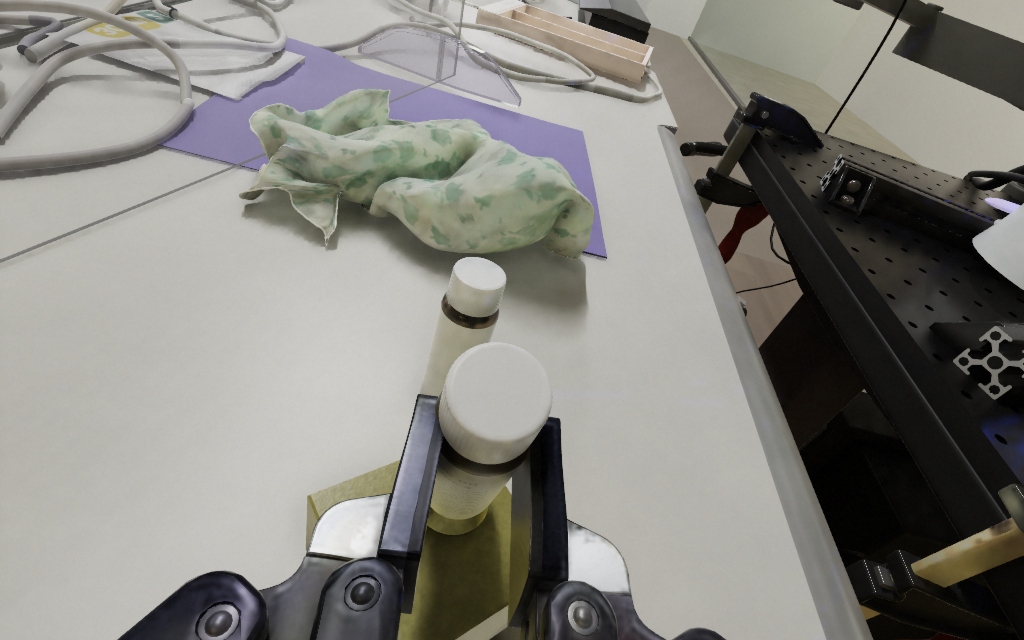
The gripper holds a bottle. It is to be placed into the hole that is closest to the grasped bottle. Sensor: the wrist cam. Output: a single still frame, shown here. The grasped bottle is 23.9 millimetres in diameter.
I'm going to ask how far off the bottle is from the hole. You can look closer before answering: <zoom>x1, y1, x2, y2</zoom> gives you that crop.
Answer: <zoom>280, 130, 730, 580</zoom>
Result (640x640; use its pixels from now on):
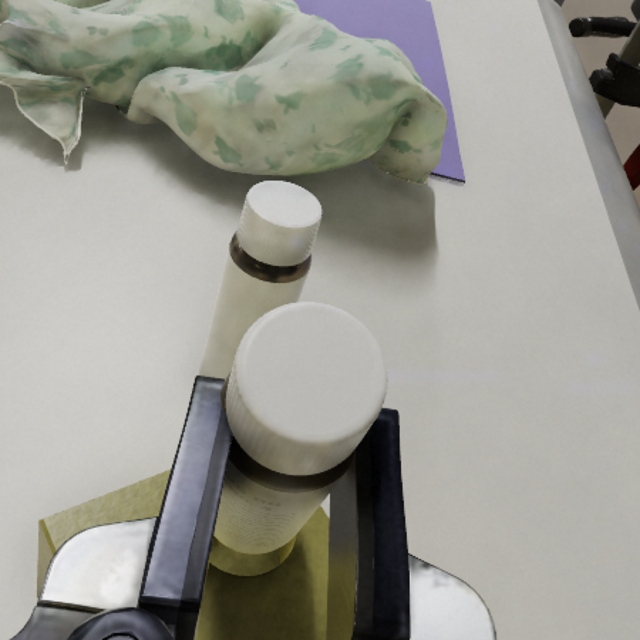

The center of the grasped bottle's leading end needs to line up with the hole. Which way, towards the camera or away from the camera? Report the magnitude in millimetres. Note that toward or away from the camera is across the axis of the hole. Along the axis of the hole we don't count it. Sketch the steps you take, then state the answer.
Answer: Lower end at (254,499), hole at (244,523)
Gap along the axis ≈ 9.6 mm
Pushed straight in, it lands at (246,521)
Its miss has a component of 2.1 px away from the camera
Scale that way ≈ 3.94 px/mm
Offset = 2.1 / 3.94 = 0.5 mm
So: Towards, 0.5 mm

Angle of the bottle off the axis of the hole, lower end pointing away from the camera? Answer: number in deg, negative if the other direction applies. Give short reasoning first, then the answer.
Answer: Lower end at (254,499)
50 mm back along its center line: (284,432)
If it were straight, that would be at (310,353)
The difference has a component of 71.8 px towards the camera
At about 4.41 px/mm, that's 71.8 / 4.41 = 16.3 mm
Its back end leans asin(16.3 / 50) = 19° that way, so its lower end points away from the camera
So: 19

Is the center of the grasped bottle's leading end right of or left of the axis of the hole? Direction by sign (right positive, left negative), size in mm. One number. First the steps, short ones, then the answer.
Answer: Lower end at (254,499), hole at (244,523)
Gap along the axis ≈ 9.6 mm
Pushed straight in, it lands at (246,521)
Its miss has a component of 0.8 px right
Scale that way ≈ 4.31 px/mm
Offset = 0.8 / 4.31 = 0.2 mm
So: 0.2

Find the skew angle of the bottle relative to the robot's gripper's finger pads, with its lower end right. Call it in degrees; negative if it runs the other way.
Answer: -1
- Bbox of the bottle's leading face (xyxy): [201, 448, 305, 555]
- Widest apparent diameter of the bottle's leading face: 107 px
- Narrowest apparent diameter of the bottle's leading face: 104 px
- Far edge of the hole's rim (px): (261,479)
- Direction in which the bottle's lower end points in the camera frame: [-0.19, 0.49, 0.85]
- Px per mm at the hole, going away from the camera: 3.9
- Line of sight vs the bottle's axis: 14 deg
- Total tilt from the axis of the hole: 19 deg
